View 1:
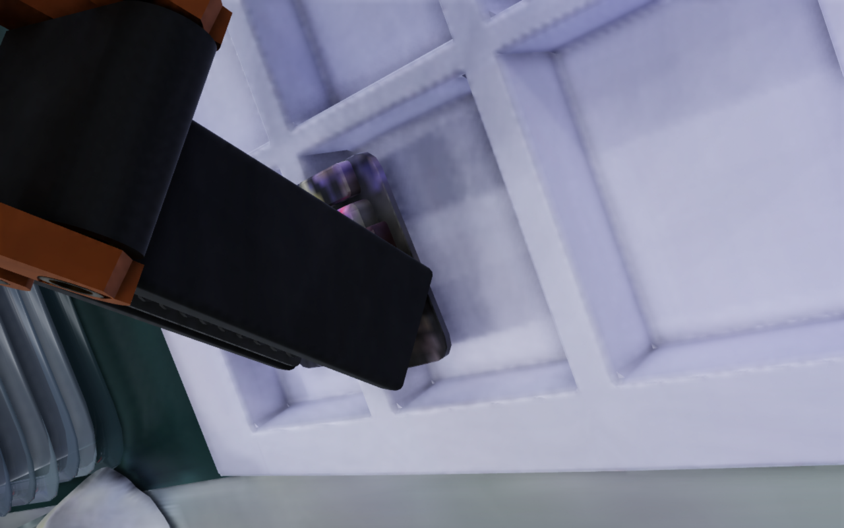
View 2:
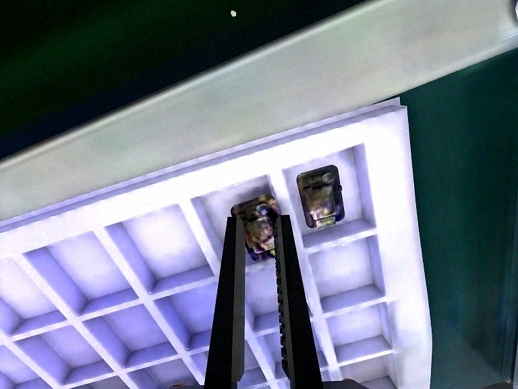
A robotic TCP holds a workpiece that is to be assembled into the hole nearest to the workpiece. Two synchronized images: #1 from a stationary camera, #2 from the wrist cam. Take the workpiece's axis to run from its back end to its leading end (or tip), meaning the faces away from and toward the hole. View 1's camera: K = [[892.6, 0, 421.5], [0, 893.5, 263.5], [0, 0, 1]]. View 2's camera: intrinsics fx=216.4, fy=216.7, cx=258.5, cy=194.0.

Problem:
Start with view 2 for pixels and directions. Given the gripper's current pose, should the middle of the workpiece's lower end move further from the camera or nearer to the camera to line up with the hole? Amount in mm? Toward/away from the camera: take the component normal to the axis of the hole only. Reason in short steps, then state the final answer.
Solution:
View 2: leading end at [261, 228], hole at [244, 227]
View 1: leading end at [369, 268], hole at [423, 261]
Let g be the gap along the axis, d the offset away from view 2's camera, and s the offset to the right in view 2
s ≈ 10.2 mm
In view 2 it looks 0.7 mm out along the axis: 0.49 g + 0.87 d - 0.07 s = 0.7
In view 1 it looks 9.8 mm out along the axis: 0.72 g - 0.23 d + 0.66 s = 9.8
Solving: g = 4.1 mm, d = -0.7 mm
Final answer: Further, 0.7 mm
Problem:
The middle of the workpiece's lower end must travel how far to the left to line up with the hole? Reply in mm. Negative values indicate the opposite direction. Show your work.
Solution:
Leading end at [261, 228], hole at [244, 227]
Gap along the axis ≈ 4.0 mm
Pushed straight in, it lands at [261, 225]
Its miss has a component of 16.8 px to the right
Scale that way ≈ 1.65 px/mm
Offset = 16.8 / 1.65 = 10.2 mm
Final answer: 10.2
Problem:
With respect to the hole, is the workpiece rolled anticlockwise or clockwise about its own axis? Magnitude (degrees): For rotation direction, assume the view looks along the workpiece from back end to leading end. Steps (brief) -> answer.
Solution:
Across its leading end, its midline runs from [241, 235] to [283, 221]
Matched to the hole, that would run from [240, 235] to [283, 222]
So it's rolled about 2° anticlockwise
Final answer: Anticlockwise, 2°
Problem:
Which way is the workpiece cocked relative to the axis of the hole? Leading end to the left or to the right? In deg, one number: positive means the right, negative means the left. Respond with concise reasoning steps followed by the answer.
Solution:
Leading end at [261, 228]
10 mm back along its center line: [262, 237]
If it were straight, that would be at [263, 237]
The difference has a component of 0.3 px to the left
At about 1.83 px/mm, that's 0.3 / 1.83 = 0.2 mm
Its back end leans asin(0.2 / 10) = 1° that way, so its leading end points to the right
Final answer: 1
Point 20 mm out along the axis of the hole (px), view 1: [343, 294]
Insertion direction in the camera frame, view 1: [0.66, -0.28, 0.69]
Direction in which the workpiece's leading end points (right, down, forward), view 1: [0.65, -0.29, 0.70]
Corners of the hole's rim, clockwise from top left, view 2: [189, 199], [268, 173], [293, 252], [224, 273]
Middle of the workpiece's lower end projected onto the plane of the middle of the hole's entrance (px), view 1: [384, 262]
